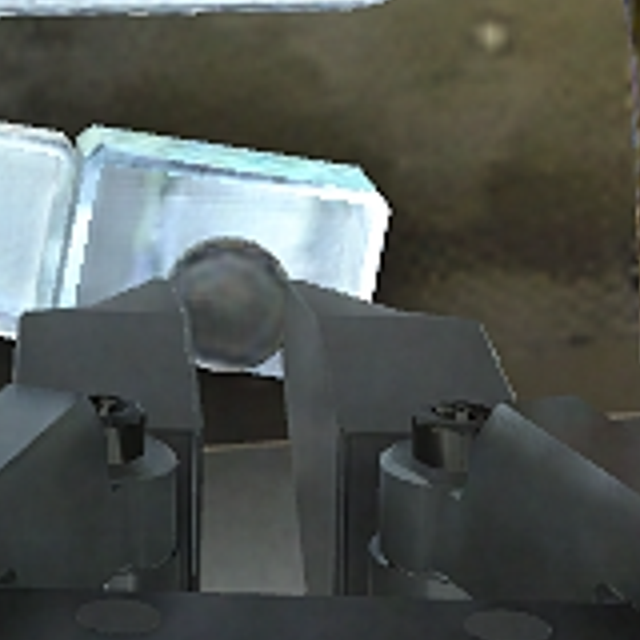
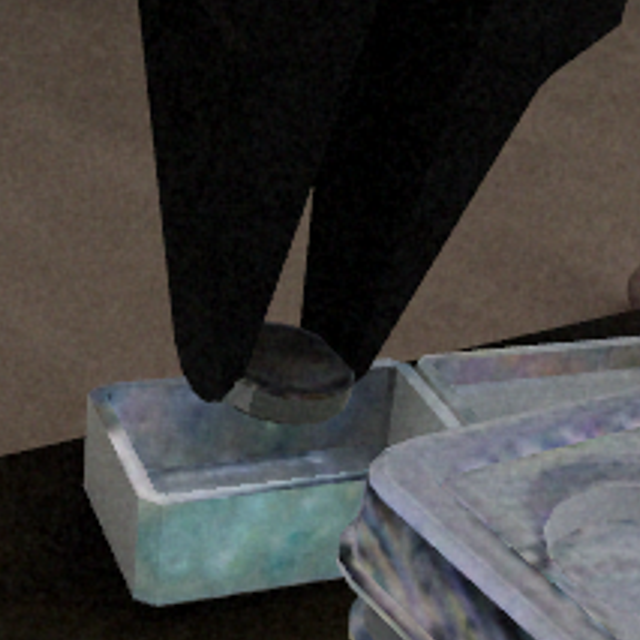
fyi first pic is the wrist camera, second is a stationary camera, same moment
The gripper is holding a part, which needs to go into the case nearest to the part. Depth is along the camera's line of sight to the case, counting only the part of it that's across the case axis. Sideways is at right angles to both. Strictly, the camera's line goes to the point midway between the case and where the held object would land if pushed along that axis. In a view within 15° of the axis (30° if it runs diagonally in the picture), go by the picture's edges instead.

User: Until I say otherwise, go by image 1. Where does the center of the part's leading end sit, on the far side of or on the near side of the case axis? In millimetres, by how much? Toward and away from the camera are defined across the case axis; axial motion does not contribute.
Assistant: 2 mm to the far side
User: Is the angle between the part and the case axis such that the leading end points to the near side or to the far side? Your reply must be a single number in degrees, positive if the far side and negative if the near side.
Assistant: 8.0
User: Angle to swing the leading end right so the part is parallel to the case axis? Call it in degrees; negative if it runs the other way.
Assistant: -2.8
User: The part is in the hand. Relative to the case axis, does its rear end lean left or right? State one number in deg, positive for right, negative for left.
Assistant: -2.8
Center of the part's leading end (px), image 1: (227, 299)
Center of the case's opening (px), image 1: (222, 268)
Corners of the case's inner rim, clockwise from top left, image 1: (100, 162), (375, 205), (342, 372), (68, 331)
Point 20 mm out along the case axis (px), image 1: (259, 342)
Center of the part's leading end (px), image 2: (274, 390)
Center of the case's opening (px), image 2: (288, 424)
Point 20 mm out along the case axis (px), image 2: (313, 182)
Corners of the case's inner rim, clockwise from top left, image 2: (103, 391), (395, 365), (473, 457), (157, 496)
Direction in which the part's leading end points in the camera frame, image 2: [-0.30, 0.86, 0.42]
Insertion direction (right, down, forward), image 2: [-0.15, 0.90, 0.42]
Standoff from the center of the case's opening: 2 mm
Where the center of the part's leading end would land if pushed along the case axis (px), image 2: (272, 411)
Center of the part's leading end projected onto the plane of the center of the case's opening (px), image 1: (224, 293)
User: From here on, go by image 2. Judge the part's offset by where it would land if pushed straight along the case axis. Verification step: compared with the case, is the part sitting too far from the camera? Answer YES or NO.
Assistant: YES
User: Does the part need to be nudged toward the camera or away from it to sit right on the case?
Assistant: Toward it
